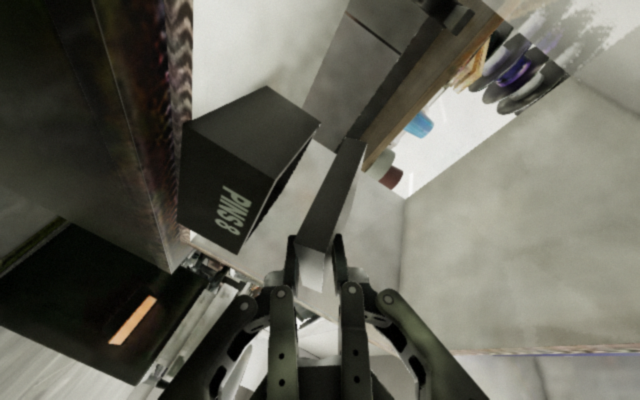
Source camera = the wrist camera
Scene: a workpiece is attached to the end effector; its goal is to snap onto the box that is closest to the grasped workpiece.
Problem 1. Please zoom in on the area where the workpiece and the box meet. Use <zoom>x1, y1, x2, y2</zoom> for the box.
<zoom>140, 80, 440, 380</zoom>
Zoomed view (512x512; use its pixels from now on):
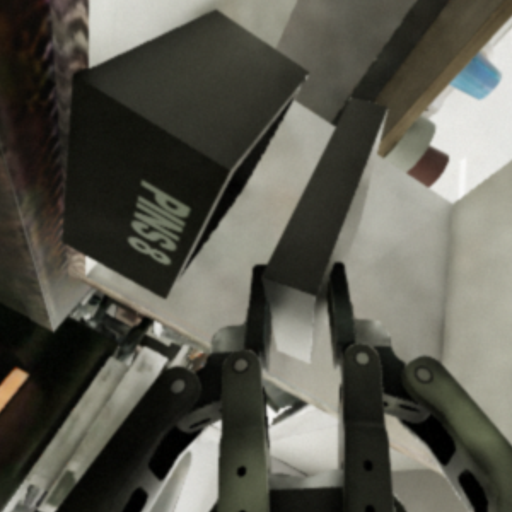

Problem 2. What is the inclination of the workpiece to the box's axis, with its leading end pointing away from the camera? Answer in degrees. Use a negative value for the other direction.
19

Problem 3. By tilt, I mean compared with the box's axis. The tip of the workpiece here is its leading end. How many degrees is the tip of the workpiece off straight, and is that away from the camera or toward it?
19°, away from the camera

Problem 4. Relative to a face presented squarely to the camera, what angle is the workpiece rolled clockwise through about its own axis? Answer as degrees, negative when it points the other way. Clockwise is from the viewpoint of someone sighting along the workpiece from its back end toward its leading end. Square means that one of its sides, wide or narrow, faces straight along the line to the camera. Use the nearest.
29

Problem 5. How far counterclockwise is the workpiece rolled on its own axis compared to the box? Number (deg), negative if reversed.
16

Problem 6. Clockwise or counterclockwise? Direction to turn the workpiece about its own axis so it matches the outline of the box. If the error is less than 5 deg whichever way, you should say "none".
clockwise

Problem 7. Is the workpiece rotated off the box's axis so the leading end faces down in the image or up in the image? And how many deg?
down, 13 deg
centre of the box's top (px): [239, 183]
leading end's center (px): [311, 233]
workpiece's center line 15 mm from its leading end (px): [339, 242]
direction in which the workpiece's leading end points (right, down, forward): [-0.93, -0.30, 0.20]
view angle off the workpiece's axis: 80 deg
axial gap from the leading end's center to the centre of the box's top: 44.8 mm
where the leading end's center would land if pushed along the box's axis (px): [236, 186]
